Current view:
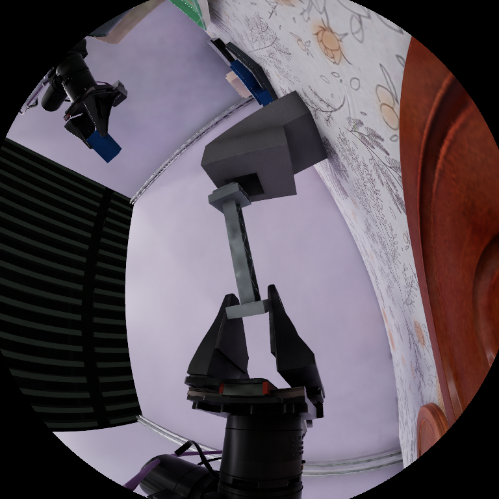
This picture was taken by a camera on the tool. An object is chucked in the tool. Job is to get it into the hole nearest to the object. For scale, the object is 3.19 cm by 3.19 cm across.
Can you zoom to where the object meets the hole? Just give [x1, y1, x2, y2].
[140, 140, 320, 320]
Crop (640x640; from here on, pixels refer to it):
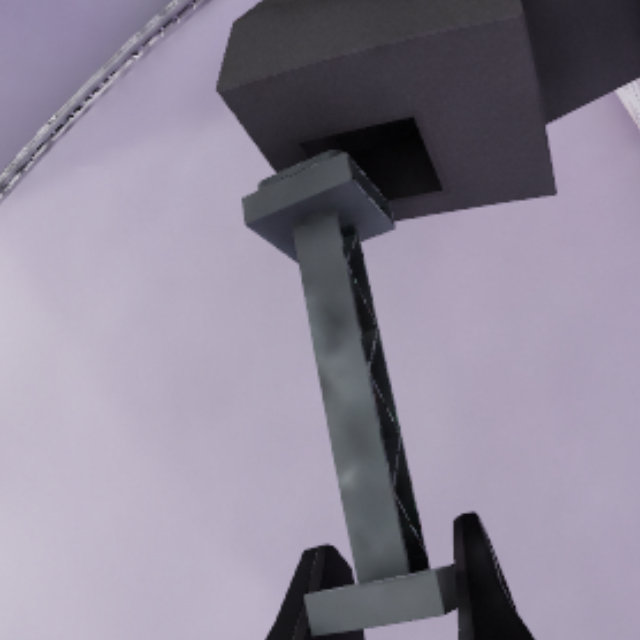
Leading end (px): x=316, y=186
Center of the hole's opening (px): x=374, y=167
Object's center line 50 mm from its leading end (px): x=346, y=346
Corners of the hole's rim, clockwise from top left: x=298, y=143, x=413, y=116, x=443, y=190, x=341, y=210
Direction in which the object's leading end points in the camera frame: [-0.20, -0.94, 0.27]
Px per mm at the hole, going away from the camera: 2.2
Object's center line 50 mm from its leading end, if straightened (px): x=305, y=342
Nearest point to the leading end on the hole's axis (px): x=373, y=190
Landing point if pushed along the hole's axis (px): x=318, y=162
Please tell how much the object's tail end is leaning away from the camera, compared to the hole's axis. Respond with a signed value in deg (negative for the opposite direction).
5.1
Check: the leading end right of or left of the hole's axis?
Left
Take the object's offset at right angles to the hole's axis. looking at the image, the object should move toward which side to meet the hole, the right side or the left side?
the right side
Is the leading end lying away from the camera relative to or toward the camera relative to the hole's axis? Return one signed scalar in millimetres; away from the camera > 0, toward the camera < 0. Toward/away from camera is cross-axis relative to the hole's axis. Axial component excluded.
-0.9
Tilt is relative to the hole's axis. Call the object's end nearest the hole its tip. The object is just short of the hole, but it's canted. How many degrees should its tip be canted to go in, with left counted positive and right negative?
-11.9°
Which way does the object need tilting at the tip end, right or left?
Right
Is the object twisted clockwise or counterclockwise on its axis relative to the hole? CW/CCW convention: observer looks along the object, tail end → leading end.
Counterclockwise
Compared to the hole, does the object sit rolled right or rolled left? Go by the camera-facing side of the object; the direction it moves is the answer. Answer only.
Left
